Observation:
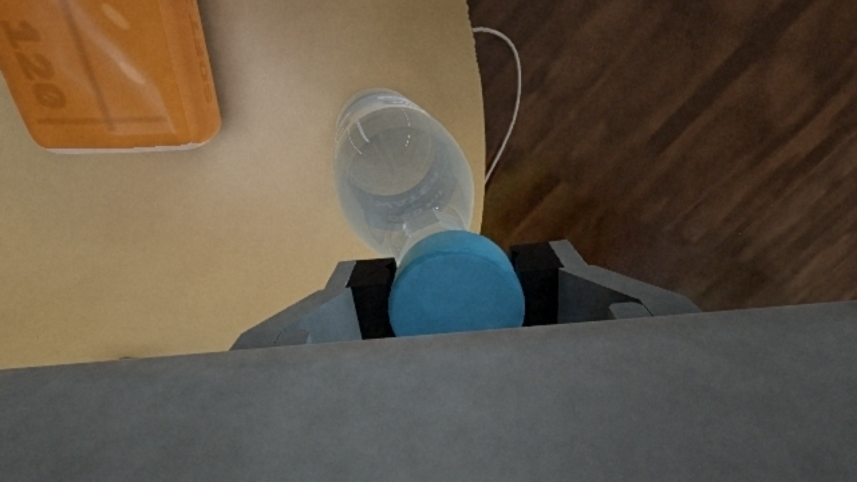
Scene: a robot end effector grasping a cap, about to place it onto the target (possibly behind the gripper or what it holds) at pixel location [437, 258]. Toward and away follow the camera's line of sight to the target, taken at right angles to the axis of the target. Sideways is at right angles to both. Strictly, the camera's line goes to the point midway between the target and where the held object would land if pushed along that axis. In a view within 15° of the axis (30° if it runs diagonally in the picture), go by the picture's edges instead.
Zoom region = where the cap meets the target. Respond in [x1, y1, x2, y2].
[310, 170, 540, 400]
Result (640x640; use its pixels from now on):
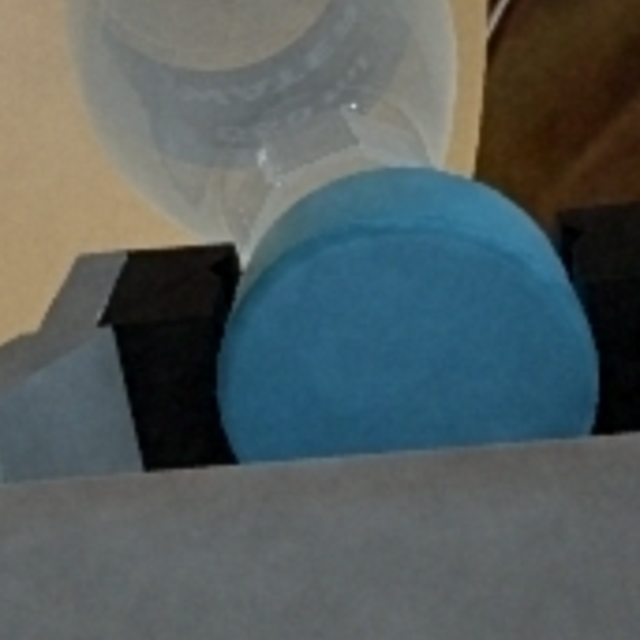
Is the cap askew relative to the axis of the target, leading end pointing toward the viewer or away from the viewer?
Away
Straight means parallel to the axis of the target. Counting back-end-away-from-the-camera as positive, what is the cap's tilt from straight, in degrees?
-12.9 degrees
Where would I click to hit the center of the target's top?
[353, 246]
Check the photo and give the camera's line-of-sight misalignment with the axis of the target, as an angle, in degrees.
31.1 degrees
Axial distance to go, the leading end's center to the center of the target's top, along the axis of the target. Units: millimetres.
23.7 mm
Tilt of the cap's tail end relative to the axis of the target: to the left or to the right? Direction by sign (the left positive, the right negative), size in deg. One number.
9.2
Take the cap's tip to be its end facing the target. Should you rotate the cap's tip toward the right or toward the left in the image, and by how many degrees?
Toward the left, 9.2°
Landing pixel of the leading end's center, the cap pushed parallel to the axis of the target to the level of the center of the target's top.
[347, 209]
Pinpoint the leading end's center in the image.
[402, 321]
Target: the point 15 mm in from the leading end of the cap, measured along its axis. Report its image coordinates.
[406, 398]
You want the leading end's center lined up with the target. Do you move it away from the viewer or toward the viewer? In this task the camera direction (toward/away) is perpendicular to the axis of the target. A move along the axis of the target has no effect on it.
Away
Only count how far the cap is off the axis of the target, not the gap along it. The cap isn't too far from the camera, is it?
No, it isn't.
